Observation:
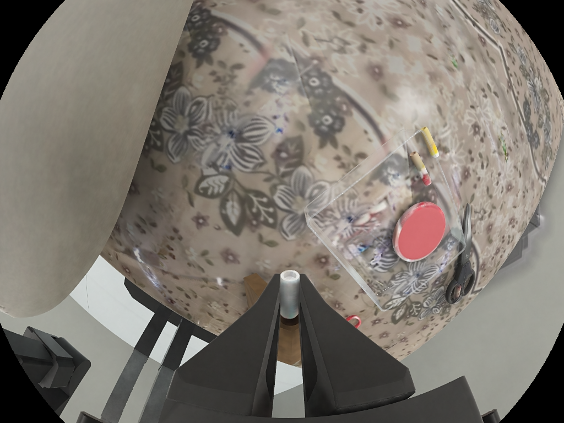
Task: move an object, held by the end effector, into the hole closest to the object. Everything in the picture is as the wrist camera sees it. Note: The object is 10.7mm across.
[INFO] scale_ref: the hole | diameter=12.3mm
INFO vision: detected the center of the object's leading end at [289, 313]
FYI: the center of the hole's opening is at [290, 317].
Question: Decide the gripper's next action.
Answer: Shift the object 0.7 mm right and 2.0 mm toward the camera. Then slide it straight in.

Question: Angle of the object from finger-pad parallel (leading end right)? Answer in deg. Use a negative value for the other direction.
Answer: 0

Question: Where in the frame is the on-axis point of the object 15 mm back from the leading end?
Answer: [289, 294]

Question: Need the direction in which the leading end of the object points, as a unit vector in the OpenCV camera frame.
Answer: [0.01, 0.94, 0.35]

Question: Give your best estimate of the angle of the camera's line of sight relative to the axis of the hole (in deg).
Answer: 40 degrees

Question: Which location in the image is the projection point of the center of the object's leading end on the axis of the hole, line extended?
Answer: [290, 315]

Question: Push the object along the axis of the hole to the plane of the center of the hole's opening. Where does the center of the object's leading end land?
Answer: [289, 315]
